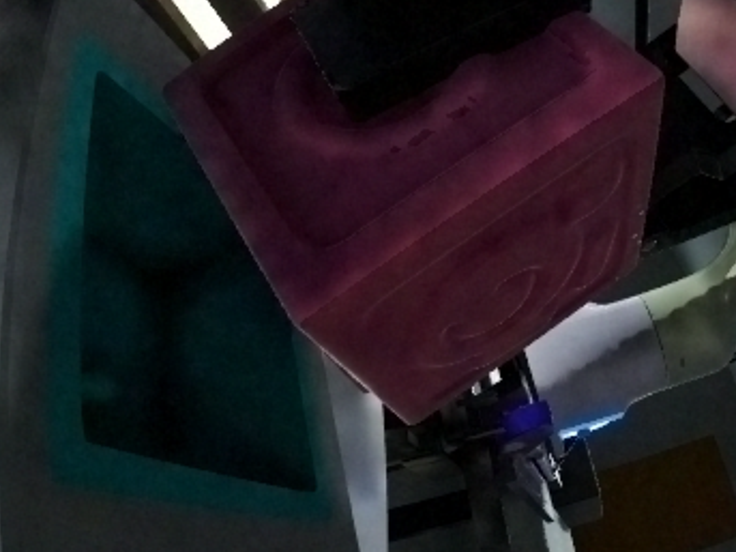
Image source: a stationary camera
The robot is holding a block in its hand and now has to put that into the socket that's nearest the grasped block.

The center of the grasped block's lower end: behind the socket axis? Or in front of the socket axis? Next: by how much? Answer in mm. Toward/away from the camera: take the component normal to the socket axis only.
9.2 mm behind

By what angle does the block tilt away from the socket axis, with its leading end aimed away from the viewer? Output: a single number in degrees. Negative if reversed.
-14

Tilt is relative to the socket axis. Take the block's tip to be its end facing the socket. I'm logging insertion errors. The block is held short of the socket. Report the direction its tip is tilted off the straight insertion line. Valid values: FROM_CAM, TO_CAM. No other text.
TO_CAM
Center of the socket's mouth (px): [210, 293]
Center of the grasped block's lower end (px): [288, 267]
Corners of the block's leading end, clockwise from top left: [154, 87], [287, 237], [410, 430], [293, 329]
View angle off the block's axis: 85°
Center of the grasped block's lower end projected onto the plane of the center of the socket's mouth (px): [235, 289]
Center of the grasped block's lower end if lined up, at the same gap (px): [267, 269]
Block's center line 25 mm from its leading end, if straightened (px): [431, 212]
